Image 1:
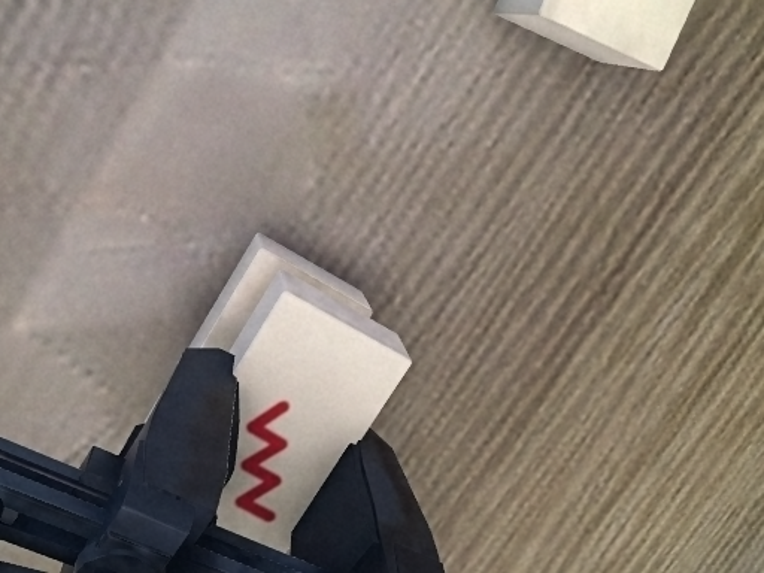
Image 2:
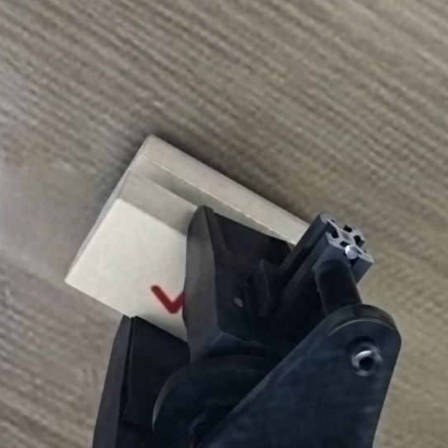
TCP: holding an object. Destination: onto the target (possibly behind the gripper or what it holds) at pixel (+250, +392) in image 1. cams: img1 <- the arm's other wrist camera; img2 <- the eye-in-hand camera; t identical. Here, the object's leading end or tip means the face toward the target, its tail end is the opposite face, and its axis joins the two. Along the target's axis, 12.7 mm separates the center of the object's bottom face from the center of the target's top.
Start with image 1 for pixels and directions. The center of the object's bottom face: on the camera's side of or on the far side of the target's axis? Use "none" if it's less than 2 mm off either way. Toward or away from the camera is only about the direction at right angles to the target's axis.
none
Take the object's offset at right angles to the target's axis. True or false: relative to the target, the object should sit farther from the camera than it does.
False
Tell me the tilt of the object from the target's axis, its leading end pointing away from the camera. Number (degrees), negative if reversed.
-1
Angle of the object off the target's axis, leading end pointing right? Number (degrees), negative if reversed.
+1
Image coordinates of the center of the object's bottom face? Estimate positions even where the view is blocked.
[266, 418]
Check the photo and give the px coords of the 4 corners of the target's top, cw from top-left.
[260, 245], [378, 310], [241, 526], [122, 475]
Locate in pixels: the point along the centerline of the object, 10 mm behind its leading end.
[269, 440]
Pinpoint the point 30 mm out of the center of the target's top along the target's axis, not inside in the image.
[257, 456]
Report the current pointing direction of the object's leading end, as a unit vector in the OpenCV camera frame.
[-0.17, -0.30, 0.94]
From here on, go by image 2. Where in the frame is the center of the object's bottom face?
[201, 263]
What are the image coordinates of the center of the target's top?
[206, 245]
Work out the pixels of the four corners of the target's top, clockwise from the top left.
[138, 151], [327, 260], [270, 333], [90, 231]
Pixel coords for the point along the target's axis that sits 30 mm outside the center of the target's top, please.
[190, 314]
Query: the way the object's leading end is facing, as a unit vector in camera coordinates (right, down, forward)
[0.11, -0.33, 0.94]
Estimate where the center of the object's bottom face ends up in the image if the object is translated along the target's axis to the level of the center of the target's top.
[207, 237]
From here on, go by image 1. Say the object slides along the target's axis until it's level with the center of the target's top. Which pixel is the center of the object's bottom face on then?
[263, 393]
